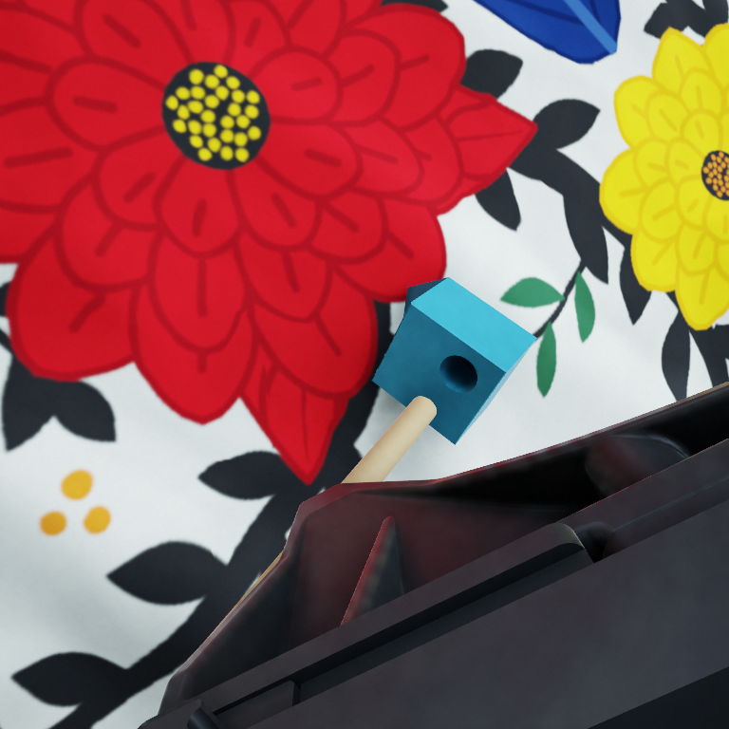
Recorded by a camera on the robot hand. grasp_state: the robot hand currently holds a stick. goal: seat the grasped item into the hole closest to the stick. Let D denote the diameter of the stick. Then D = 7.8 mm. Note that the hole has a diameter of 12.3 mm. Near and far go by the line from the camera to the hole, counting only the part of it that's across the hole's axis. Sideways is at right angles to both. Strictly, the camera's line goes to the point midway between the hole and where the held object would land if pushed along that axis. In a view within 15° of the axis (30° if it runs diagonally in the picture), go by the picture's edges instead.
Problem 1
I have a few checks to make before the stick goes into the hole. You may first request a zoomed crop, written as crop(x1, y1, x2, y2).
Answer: crop(360, 320, 520, 480)
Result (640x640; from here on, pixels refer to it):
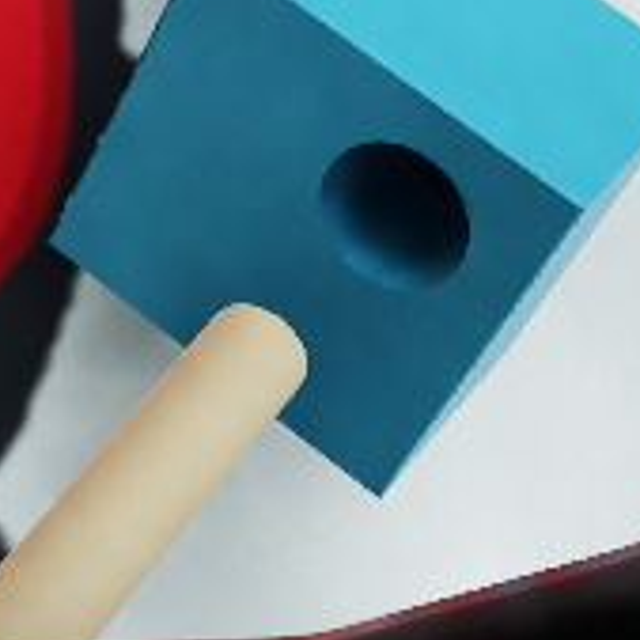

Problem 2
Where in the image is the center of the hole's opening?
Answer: [393, 217]

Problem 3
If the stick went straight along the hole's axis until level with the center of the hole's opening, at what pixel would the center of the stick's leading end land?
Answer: [356, 253]

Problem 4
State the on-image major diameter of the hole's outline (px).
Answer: 166

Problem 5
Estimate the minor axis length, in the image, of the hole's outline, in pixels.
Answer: 133

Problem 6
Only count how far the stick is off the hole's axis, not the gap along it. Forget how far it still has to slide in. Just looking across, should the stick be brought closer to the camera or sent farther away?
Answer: closer

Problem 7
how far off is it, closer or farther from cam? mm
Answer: farther, 5.0 mm

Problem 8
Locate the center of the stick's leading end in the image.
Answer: [263, 343]

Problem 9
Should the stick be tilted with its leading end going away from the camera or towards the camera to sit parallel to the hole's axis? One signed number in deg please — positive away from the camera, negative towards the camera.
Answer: 11

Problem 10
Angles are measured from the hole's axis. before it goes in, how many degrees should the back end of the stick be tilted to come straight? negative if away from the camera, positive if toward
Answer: +11°

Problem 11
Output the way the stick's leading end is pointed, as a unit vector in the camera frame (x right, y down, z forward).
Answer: [0.56, -0.56, 0.61]

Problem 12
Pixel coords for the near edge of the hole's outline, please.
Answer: [442, 169]

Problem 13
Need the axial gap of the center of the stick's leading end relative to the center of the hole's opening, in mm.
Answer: 15.2

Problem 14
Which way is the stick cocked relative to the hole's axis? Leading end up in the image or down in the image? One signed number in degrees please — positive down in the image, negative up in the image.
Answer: -5
